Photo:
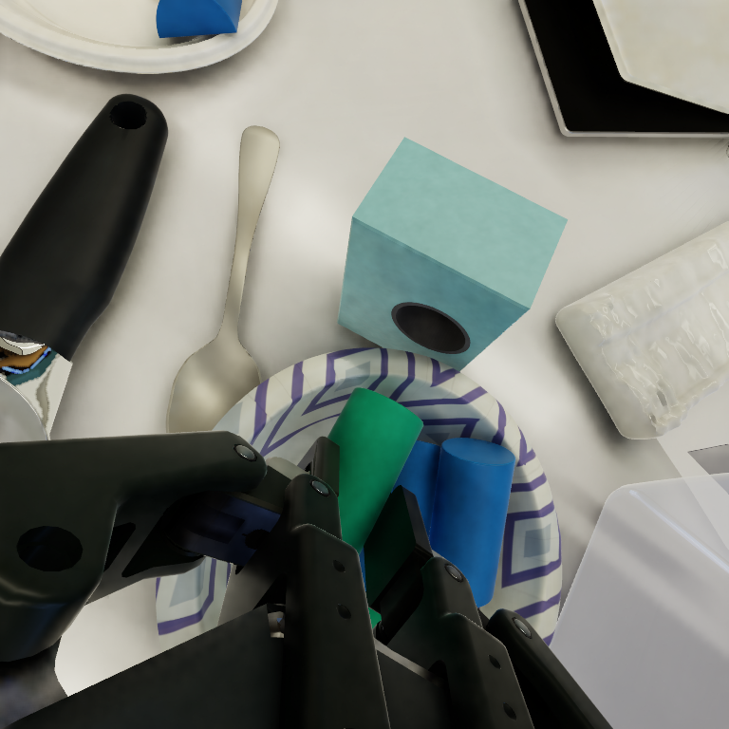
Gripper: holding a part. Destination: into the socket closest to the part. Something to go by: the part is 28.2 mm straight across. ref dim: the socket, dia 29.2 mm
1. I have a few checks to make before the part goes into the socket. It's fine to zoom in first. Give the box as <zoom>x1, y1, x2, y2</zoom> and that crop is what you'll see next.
<zoom>200, 200, 550, 550</zoom>
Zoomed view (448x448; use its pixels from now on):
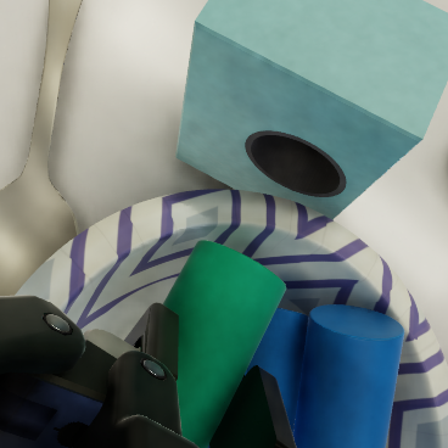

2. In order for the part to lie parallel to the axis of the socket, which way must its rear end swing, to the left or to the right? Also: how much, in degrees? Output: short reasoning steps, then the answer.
Leading end at (241, 264)
30 mm back along its center line: (190, 361)
If it were straight, that would be at (191, 362)
The difference has a component of 1.1 px to the left
At about 3.77 px/mm, that's 1.1 / 3.77 = 0.3 mm
Its rear end leans asin(0.3 / 30) = 1° that way, so its leading end points to the right
Final answer: Right, 1°

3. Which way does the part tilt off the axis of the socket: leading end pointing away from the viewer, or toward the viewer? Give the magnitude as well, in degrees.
Toward, 5°

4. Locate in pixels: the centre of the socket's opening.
(294, 165)

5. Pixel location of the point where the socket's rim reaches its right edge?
(337, 187)

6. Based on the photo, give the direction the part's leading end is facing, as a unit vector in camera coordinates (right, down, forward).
[0.47, -0.85, 0.25]

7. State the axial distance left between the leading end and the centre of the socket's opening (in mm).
35.2 mm

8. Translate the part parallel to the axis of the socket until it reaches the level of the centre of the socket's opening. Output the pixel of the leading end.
(292, 165)
